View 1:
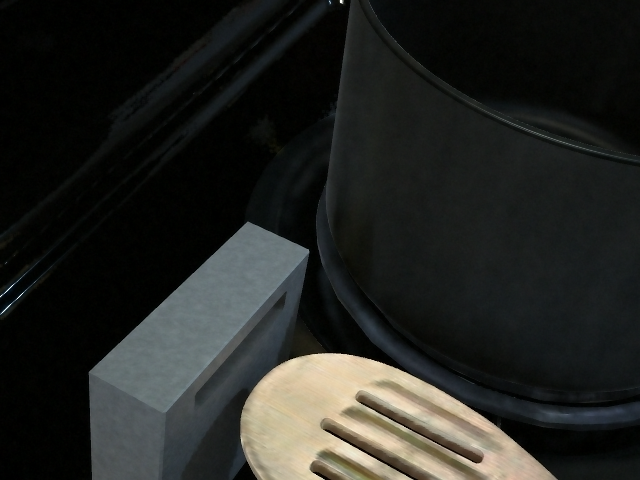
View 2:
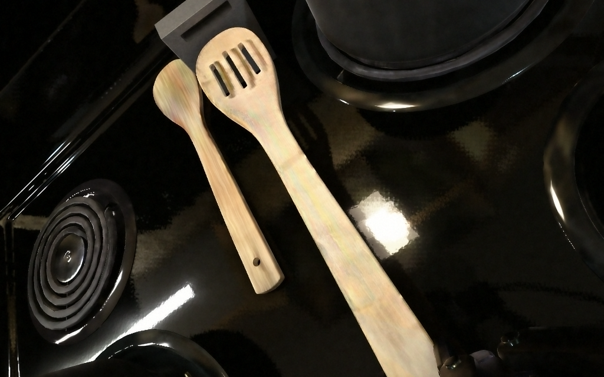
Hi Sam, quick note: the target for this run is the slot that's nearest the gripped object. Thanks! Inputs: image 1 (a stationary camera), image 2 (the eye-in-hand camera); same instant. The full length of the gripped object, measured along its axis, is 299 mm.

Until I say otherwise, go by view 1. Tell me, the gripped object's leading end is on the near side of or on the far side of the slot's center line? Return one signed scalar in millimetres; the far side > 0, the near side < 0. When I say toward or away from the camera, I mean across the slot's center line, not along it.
+8.0
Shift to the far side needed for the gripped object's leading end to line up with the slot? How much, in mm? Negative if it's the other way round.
-8.0
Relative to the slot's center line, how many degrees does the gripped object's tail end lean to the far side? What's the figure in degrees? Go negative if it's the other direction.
-1
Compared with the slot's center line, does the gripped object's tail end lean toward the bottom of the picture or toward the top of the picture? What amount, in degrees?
0°
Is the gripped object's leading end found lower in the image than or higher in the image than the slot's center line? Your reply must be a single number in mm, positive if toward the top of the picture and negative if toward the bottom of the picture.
-8.0
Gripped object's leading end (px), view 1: (255, 390)
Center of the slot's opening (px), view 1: (242, 350)
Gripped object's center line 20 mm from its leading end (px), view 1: (318, 423)
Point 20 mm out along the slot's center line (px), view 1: (307, 383)
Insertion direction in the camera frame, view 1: [-0.88, -0.40, 0.27]
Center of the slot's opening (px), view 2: (207, 22)
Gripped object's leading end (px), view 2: (216, 38)
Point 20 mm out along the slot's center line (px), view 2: (215, 36)
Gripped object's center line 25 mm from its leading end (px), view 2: (226, 55)
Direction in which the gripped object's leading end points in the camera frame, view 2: [-0.45, -0.77, 0.45]
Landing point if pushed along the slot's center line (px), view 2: (214, 34)
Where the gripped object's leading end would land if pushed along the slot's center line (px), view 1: (236, 380)
